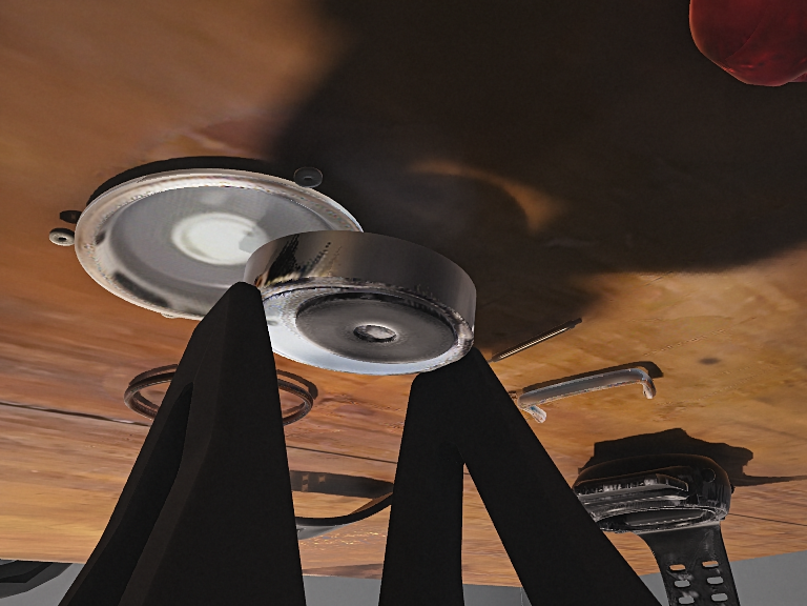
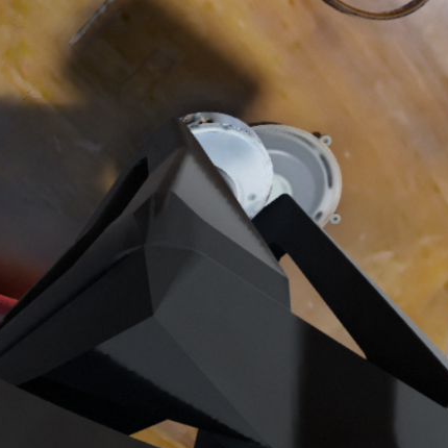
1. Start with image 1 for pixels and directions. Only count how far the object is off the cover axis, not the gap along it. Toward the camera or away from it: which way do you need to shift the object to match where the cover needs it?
Toward
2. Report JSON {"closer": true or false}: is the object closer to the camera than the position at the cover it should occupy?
{"closer": false}
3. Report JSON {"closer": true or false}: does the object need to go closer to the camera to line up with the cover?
{"closer": true}
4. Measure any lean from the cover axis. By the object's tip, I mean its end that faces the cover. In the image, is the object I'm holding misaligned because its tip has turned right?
Yes
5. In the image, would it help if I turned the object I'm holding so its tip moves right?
No
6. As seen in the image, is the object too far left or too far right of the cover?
Too far right
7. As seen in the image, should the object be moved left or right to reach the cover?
Left
